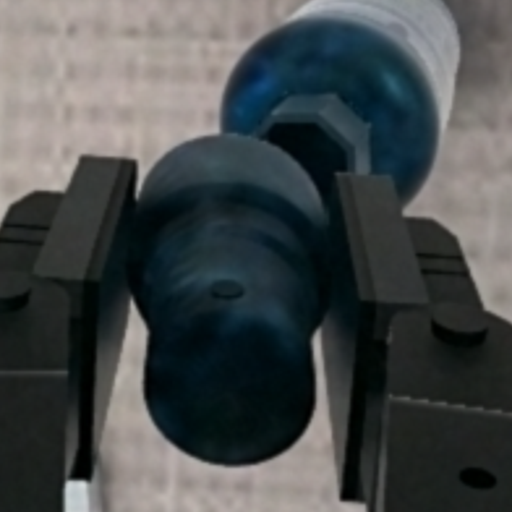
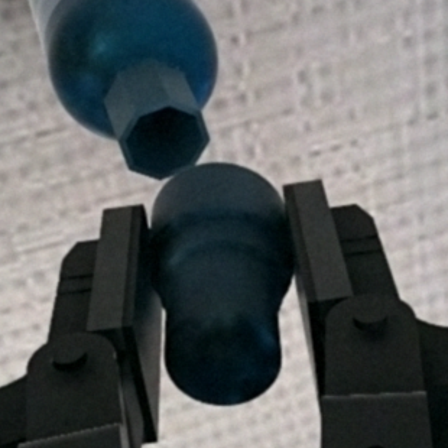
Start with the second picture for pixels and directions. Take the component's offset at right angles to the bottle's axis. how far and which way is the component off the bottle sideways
4 mm right

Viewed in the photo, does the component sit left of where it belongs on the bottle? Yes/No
No

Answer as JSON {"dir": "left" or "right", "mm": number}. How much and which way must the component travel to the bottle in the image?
{"dir": "left", "mm": 4}

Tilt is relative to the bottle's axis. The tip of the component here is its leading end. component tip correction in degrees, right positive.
-9.6

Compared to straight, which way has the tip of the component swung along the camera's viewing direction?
Away from the camera

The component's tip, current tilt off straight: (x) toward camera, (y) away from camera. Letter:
y
